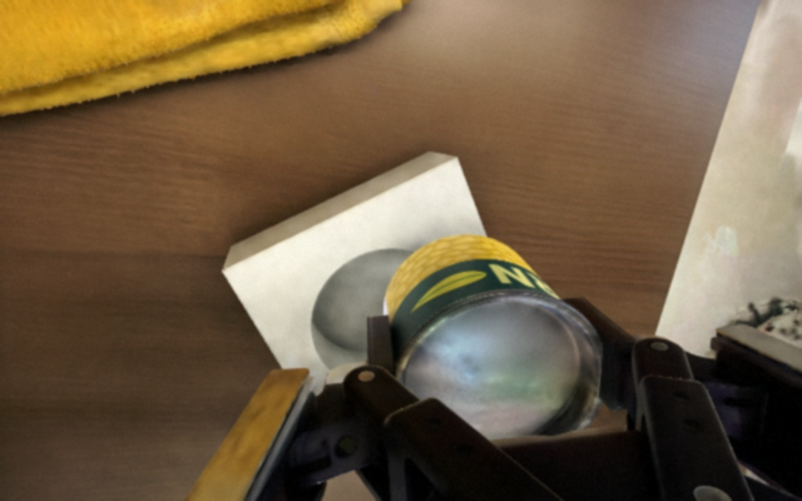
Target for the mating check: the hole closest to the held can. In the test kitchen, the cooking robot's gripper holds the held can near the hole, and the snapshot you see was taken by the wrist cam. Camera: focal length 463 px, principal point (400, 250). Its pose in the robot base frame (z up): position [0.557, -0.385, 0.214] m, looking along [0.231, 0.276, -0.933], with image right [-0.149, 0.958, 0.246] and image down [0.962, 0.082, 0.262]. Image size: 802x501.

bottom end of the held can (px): (460, 307)
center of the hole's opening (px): (387, 321)
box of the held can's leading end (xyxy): [383, 234, 535, 372]
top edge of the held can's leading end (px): (464, 234)
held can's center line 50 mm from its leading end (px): (494, 381)
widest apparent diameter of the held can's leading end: 154 px
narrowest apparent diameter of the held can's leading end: 135 px
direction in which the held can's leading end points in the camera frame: [-0.09, -0.34, 0.94]
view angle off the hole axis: 27°
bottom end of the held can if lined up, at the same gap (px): (394, 333)
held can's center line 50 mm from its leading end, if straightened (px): (519, 368)
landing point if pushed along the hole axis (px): (449, 296)
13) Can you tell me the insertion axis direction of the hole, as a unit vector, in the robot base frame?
[0.00, 0.00, -1.00]
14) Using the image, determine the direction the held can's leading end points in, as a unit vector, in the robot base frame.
[-0.10, 0.14, -0.98]
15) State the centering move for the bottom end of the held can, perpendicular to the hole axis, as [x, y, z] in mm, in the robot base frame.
[12.6, -26.2, 0.0]
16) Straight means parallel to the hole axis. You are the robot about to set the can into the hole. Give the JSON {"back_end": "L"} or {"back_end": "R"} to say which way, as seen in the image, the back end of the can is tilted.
{"back_end": "L"}
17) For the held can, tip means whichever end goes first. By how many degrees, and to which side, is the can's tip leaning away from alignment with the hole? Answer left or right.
9 degrees, right
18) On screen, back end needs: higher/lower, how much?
Higher, 4°
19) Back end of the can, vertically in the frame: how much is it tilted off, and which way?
4°, down
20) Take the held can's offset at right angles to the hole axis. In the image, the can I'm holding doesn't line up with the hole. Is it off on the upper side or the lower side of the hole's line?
upper
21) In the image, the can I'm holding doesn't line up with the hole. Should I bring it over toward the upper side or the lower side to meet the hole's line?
lower
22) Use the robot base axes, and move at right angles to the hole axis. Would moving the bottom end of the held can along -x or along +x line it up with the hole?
+x
